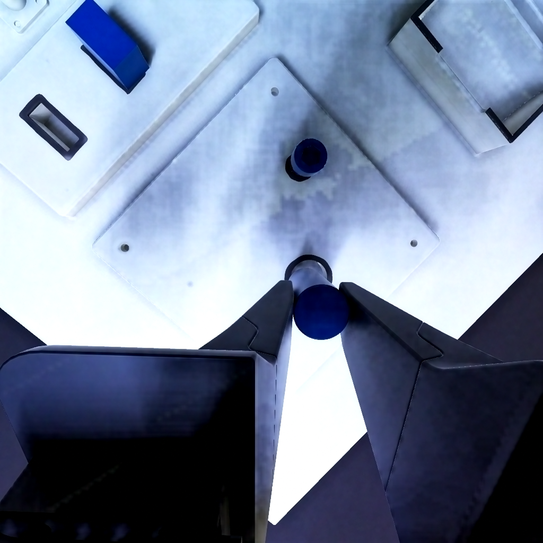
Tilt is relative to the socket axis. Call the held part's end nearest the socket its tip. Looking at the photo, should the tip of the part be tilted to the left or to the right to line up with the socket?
To the left.
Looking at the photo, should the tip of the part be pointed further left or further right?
It should be pointed further left.
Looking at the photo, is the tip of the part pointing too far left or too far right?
It's pointing too far right.
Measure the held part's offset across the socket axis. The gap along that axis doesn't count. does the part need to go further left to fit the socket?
no
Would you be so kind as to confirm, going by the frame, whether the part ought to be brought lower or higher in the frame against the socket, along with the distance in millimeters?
Higher, 2.4 mm
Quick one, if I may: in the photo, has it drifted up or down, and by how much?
Down, 2.4 mm
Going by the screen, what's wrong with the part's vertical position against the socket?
It's low
